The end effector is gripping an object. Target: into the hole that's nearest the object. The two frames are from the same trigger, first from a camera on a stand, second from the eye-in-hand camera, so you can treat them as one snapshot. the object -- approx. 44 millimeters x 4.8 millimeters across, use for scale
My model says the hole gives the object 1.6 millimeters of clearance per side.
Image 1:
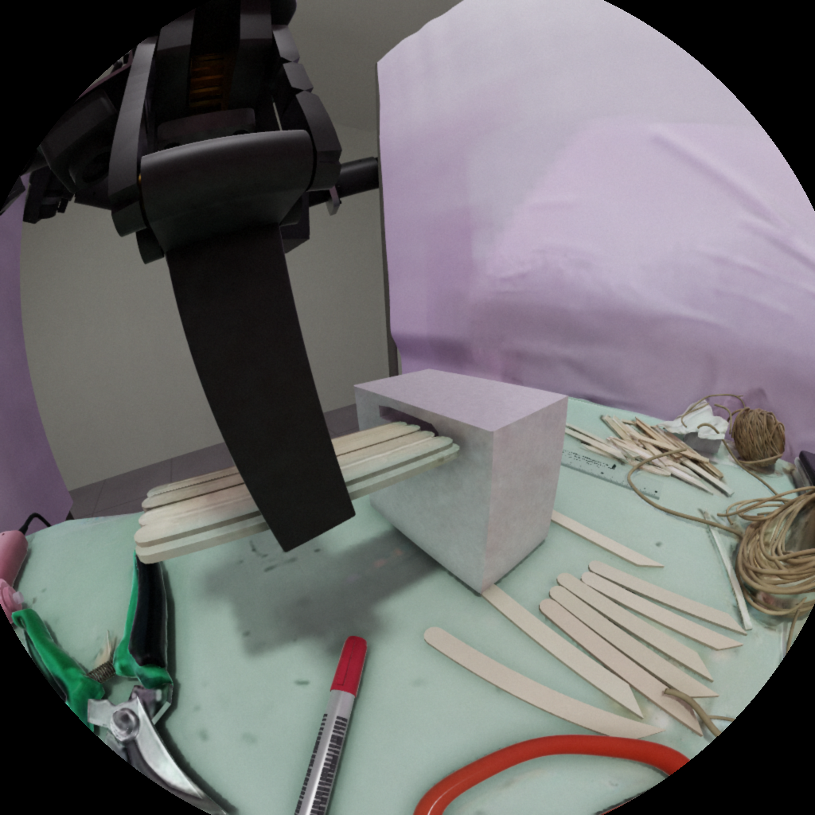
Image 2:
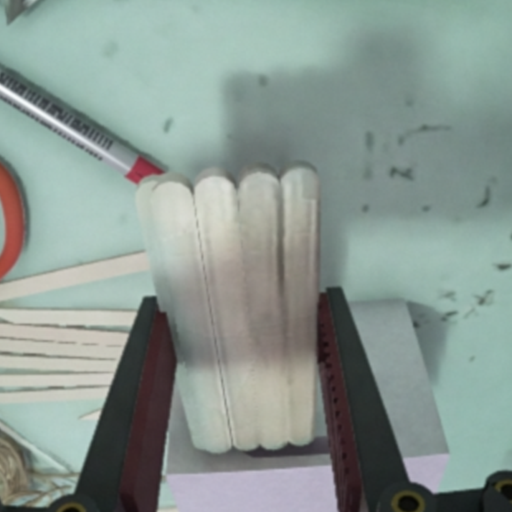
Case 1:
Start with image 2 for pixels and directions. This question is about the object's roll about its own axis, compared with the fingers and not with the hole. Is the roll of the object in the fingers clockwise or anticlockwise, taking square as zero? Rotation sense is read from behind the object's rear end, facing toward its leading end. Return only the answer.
Anticlockwise
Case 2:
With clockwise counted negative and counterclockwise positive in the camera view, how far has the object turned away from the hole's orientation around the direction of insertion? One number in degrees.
+1.9°
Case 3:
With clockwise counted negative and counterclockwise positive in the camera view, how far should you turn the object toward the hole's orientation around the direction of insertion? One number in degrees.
-1.9°
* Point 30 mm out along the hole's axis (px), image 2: [307, 396]
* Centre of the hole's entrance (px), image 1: [405, 420]
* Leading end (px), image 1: [428, 434]
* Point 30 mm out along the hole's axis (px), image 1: [347, 438]
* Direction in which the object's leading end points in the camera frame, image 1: [0.81, -0.21, 0.55]
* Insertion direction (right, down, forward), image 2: [0.05, 0.73, 0.69]
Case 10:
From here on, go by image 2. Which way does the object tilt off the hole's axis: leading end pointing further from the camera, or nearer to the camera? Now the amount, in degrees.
1.2° further
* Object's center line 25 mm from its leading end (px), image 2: [250, 405]
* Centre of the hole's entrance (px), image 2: [307, 446]
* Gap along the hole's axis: 1.5 mm
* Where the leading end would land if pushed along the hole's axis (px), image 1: [431, 433]
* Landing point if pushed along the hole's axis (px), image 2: [255, 448]
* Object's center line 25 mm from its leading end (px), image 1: [377, 451]
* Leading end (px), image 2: [255, 445]
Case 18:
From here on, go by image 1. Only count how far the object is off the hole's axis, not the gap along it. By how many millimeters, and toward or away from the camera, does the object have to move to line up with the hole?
16.7 mm away from the camera.
